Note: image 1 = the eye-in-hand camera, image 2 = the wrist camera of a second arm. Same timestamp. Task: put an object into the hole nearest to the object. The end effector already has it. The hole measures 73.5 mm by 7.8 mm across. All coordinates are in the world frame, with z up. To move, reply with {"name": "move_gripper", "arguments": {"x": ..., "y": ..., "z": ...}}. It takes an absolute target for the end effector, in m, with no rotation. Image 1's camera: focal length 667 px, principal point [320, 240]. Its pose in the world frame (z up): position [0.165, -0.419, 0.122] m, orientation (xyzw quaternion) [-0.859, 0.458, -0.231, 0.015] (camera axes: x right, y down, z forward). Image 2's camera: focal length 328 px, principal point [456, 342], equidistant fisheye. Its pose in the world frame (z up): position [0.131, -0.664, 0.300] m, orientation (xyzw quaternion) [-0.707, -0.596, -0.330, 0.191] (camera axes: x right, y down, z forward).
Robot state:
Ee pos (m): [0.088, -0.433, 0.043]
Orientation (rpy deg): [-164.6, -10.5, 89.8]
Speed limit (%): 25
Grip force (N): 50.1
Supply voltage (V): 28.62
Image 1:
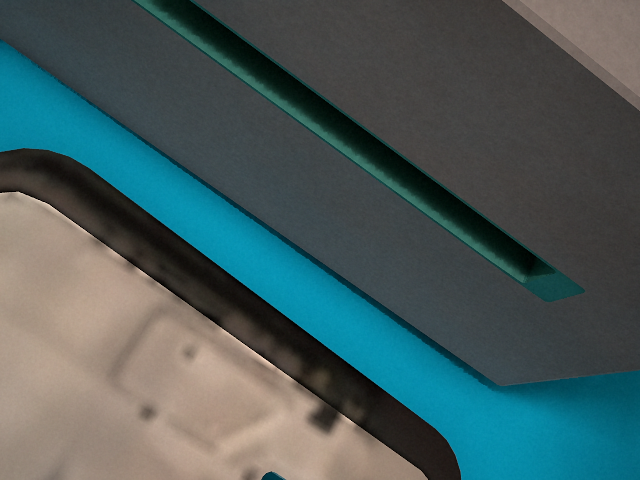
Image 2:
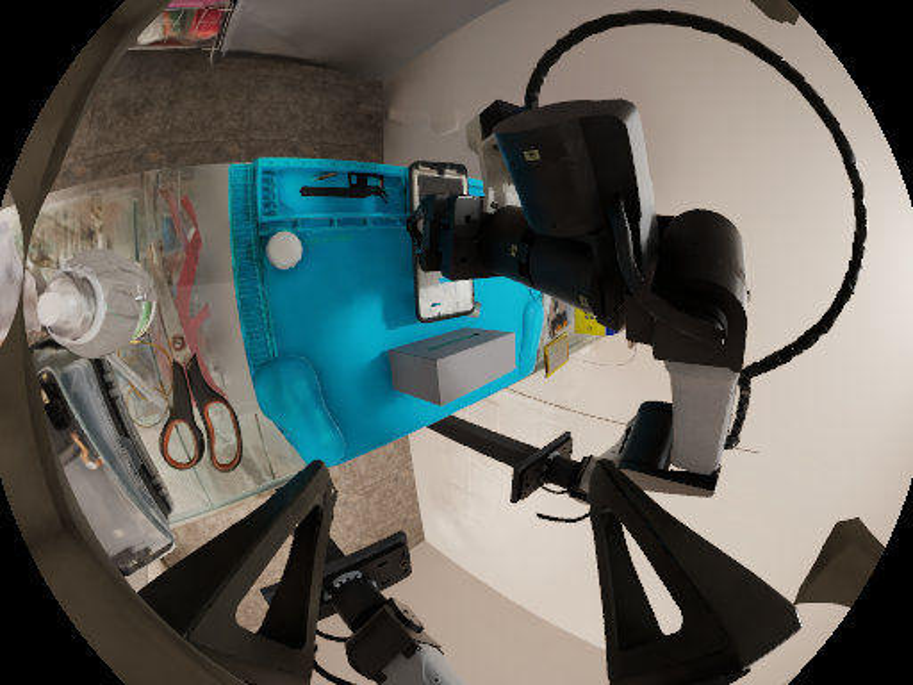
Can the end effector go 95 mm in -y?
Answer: {"name": "move_gripper", "arguments": {"x": 0.088, "y": -0.528, "z": 0.043}}
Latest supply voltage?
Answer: 28.62 V
